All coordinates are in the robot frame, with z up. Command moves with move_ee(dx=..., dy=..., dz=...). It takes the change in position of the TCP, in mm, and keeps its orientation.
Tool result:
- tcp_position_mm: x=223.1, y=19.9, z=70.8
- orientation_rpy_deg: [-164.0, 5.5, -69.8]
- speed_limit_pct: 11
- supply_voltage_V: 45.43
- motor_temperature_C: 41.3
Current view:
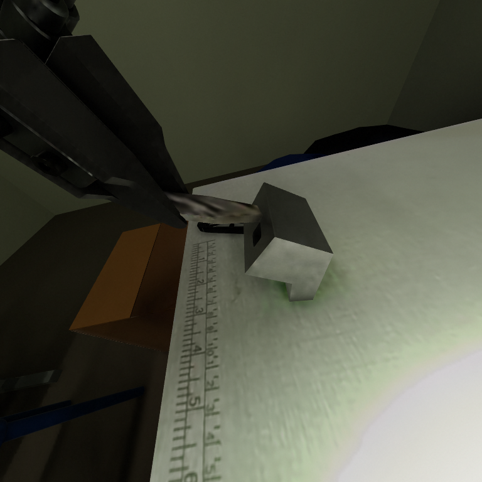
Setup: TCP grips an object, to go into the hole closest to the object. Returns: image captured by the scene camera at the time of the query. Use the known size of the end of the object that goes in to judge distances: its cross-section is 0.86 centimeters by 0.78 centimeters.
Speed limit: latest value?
11%
